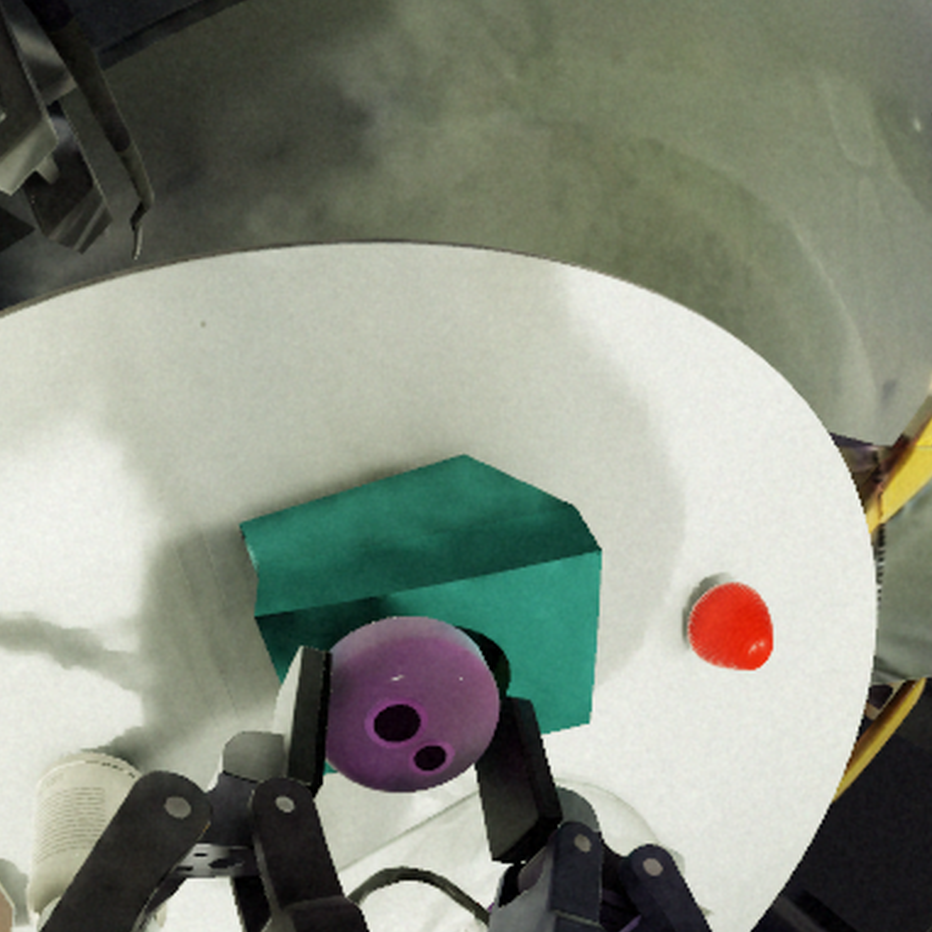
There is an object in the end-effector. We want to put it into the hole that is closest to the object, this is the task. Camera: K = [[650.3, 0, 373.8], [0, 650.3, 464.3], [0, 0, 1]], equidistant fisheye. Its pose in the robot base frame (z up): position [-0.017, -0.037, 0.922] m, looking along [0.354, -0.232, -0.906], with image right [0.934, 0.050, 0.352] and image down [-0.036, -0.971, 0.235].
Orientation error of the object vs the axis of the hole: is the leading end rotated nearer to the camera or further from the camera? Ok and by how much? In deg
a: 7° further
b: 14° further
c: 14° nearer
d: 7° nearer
b

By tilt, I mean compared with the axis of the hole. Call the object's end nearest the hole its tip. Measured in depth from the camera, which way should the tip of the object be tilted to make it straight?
Toward the camera

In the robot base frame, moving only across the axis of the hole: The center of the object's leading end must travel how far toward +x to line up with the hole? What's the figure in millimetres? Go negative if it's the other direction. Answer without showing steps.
+10

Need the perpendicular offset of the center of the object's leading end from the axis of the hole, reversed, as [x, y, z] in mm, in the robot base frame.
[10.0, -14.1, -1.1]

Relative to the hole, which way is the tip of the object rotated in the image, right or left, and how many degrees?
Left, 4 degrees

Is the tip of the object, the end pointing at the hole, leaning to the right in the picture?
No

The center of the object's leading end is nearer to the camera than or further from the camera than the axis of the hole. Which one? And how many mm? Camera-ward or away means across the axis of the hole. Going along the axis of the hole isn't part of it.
Nearer, 16 mm

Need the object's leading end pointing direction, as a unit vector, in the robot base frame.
[0.25, 0.01, -0.97]

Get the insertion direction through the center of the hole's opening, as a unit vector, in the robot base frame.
[0.26, 0.26, -0.93]

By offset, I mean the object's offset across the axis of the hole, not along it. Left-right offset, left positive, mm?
6 mm

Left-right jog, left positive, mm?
-6 mm
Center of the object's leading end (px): (399, 692)
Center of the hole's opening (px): (422, 690)
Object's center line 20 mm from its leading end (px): (411, 741)
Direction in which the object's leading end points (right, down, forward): [-0.11, -0.25, 0.96]
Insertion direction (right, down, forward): [-0.07, -0.48, 0.88]
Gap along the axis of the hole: 14 mm
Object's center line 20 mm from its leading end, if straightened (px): (408, 756)
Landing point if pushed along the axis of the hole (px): (394, 654)
